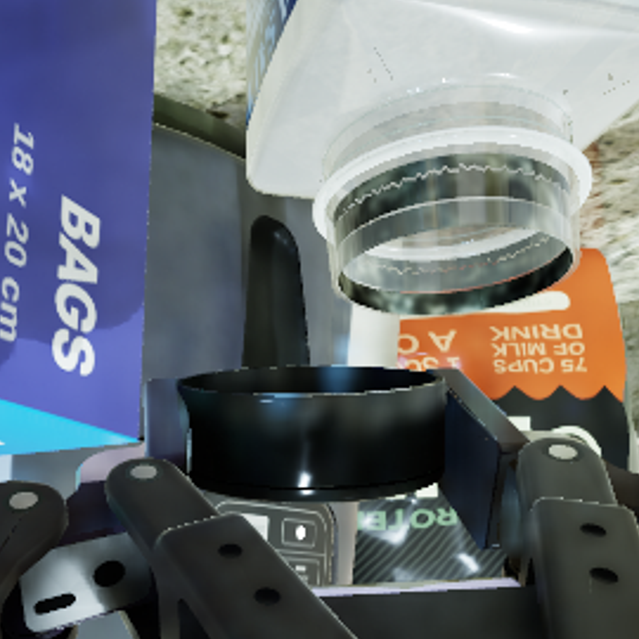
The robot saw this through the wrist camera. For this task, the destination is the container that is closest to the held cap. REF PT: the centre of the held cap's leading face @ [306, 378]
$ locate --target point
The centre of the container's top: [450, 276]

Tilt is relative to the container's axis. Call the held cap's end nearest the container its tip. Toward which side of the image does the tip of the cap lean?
Right

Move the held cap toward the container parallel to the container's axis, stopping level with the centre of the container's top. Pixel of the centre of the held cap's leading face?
[304, 281]

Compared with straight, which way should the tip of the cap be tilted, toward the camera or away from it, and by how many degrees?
Away from the camera, 22°

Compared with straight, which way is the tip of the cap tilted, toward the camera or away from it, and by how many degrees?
Toward the camera, 22°

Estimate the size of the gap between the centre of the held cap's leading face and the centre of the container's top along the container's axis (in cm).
2.15

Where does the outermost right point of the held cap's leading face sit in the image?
[445, 377]

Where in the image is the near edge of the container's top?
[460, 222]

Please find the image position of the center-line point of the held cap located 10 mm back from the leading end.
[306, 426]

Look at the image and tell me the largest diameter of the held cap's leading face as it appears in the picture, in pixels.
271

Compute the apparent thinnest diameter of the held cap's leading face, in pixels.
30

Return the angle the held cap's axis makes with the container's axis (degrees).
22
